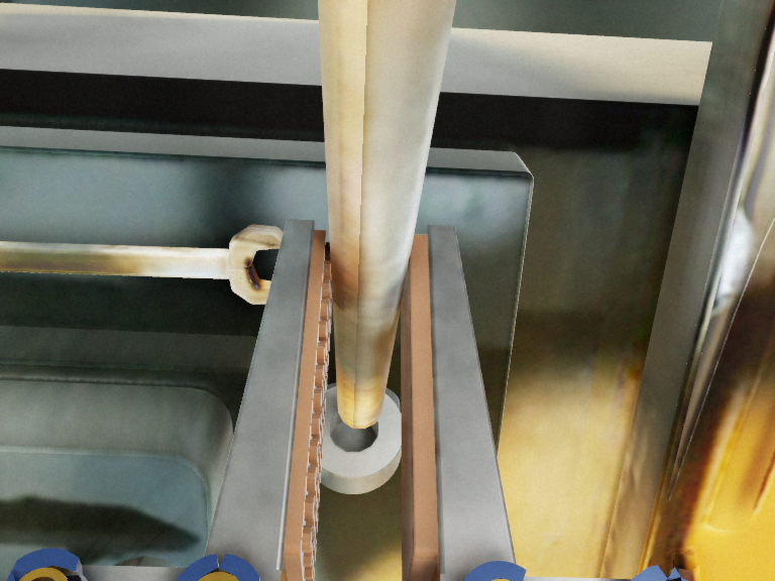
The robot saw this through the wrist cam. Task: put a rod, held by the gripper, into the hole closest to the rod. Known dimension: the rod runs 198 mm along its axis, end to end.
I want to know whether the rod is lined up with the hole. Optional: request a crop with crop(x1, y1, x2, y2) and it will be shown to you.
crop(280, 300, 460, 480)
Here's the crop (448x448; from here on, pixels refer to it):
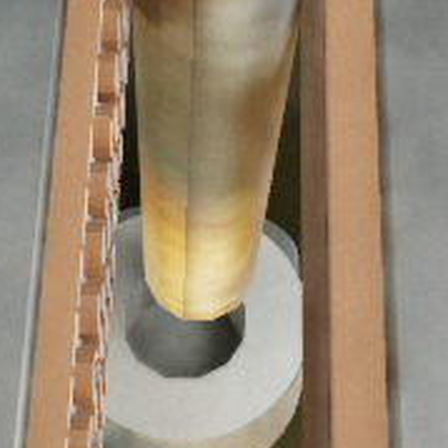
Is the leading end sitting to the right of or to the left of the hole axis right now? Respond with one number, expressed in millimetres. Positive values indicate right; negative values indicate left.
1.7
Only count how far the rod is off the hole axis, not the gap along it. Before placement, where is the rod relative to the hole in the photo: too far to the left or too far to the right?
It's too far to the right.
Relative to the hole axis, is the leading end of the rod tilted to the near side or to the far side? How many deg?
11 degrees to the far side
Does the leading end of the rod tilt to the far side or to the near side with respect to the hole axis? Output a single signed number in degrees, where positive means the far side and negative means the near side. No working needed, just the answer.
11
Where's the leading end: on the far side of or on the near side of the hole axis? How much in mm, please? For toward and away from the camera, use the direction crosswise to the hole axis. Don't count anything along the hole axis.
4.7 mm to the far side
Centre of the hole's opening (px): [184, 319]
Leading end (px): [199, 266]
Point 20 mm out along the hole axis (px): [185, 248]
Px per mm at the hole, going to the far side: 8.0
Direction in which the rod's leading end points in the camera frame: [-0.05, 0.38, 0.93]
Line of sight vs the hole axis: 23 degrees
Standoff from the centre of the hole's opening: 4.7 mm
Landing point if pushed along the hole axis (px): [199, 282]
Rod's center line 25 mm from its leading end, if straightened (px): [202, 169]
